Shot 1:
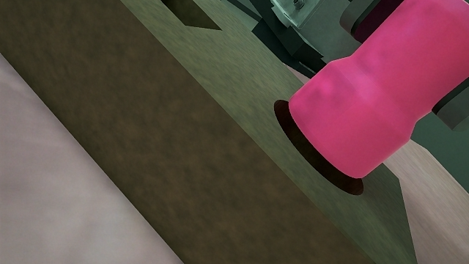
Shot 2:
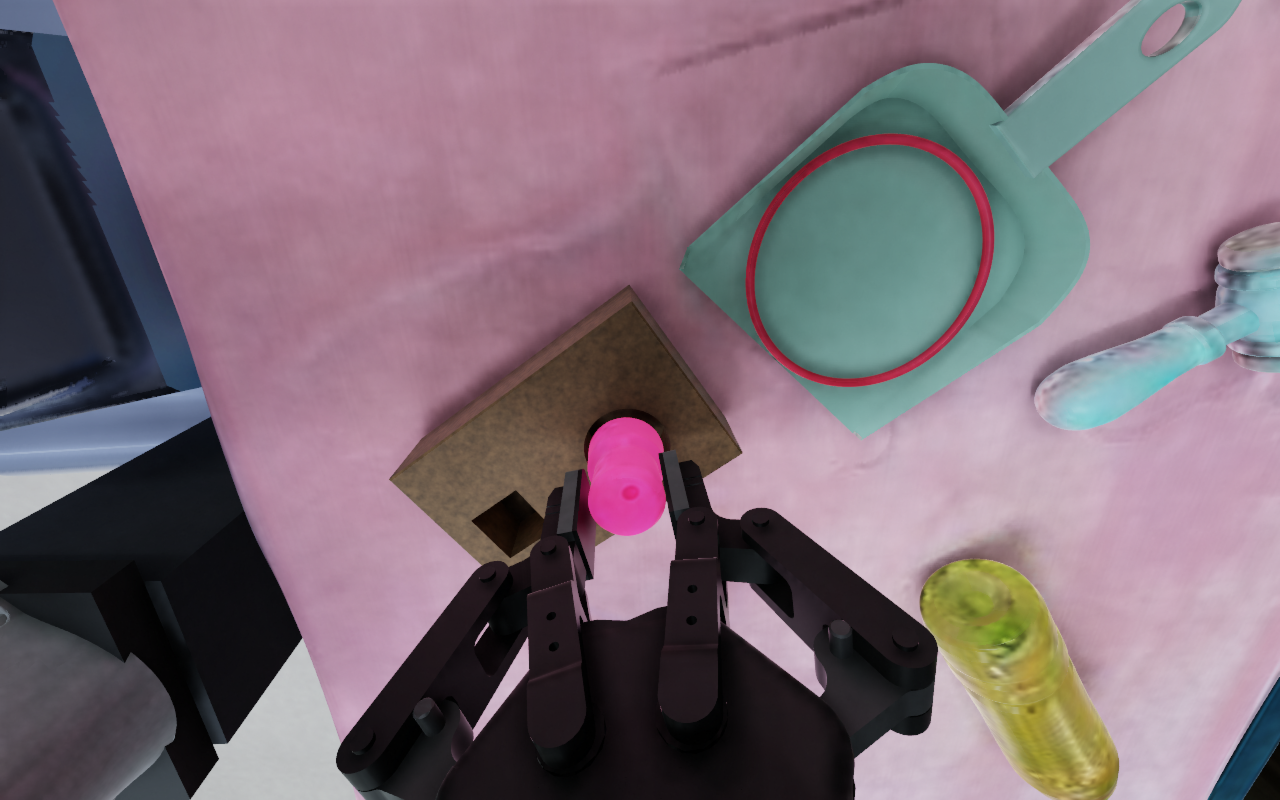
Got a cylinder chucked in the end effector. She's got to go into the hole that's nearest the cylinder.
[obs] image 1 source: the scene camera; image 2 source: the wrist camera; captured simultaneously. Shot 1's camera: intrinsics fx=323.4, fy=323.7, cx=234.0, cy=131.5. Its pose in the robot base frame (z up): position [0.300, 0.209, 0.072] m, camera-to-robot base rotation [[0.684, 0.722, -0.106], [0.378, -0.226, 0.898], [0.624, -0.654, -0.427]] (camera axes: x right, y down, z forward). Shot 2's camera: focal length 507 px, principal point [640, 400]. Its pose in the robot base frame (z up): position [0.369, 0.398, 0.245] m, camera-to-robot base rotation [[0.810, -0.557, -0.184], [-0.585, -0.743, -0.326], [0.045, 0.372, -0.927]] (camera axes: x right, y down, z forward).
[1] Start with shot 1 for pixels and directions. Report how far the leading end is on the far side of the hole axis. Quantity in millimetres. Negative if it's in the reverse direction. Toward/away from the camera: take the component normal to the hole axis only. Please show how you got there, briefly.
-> Shot 1: leading end at [322, 139], hole at [319, 143]
Shot 2: leading end at [626, 450], hole at [627, 448]
Let g be the gap along the axis, d the offset away from shot 1's camera, and s the offset downward in shot 1
s ≈ -0.5 mm
In shot 1 it looks 1.8 mm out along the axis: 0.96 g + 0.28 d = 1.8
In shot 2 it looks 0.7 mm out along the axis: 0.46 g - 0.78 d - 0.42 s = 0.7
Solving: g = 1.8 mm, d = 0.4 mm
Answer: +0.4
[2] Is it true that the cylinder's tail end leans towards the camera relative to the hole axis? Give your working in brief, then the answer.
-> If it were straight, the cylinder would be seen about 75° from end-on
It's seen about 77° from end-on
Its tail end leans 77 - 75 = 2° away from the camera, so its leading end points towards the camera
Answer: No
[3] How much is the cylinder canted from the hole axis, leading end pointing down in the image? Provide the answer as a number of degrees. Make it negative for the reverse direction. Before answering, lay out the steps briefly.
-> Leading end at [322, 139]
30 mm back along its center line: [403, 70]
If it were straight, that would be at [402, 69]
The difference has a component of 1.3 px down in the image
At about 3.67 px/mm, that's 1.3 / 3.67 = 0.4 mm
Its tail end leans asin(0.4 / 30) = 1° that way, so its leading end points up in the image
Answer: -1
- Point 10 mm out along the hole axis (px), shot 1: [343, 122]
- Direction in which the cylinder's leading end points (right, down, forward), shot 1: [-0.65, 0.65, 0.39]
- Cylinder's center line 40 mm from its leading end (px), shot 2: [626, 496]
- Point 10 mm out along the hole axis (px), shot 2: [627, 459]
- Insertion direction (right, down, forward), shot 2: [-0.04, -0.37, 0.93]
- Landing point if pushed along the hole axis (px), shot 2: [626, 448]
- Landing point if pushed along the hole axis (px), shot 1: [318, 142]
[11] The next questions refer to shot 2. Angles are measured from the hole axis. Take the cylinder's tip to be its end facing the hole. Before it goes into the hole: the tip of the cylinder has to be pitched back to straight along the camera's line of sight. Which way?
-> Toward the lens
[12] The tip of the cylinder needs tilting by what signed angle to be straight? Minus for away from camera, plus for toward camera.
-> +3°
